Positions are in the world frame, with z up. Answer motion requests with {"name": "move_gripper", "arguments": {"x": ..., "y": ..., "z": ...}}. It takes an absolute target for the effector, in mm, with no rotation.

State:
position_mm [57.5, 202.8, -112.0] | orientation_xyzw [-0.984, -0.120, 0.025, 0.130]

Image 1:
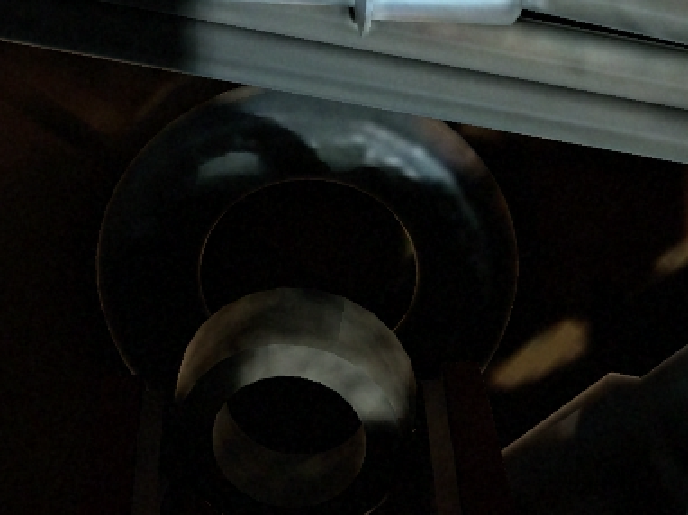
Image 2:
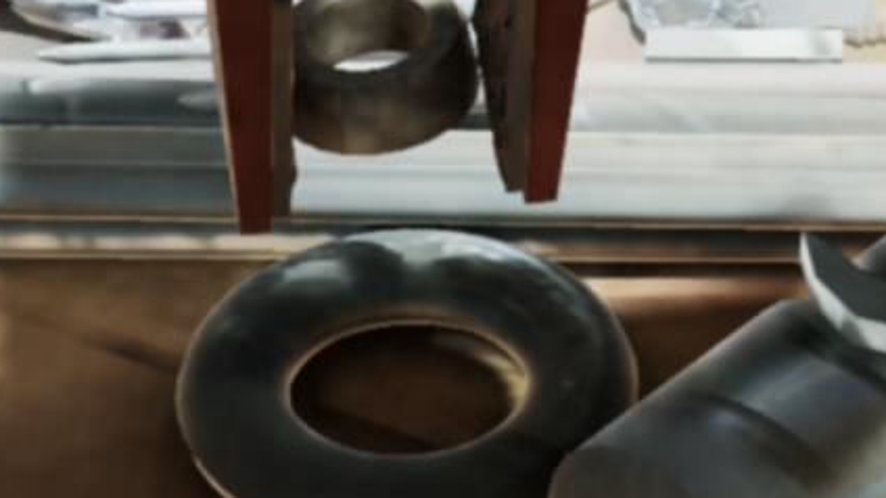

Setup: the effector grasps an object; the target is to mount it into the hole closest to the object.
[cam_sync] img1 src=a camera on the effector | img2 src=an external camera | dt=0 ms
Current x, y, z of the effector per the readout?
[57.5, 202.8, -112.0]

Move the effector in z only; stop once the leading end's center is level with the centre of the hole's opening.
{"name": "move_gripper", "arguments": {"x": 57.5, "y": 202.8, "z": -144.6}}

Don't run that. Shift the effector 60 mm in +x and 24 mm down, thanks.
{"name": "move_gripper", "arguments": {"x": 117.5, "y": 202.8, "z": -136.0}}
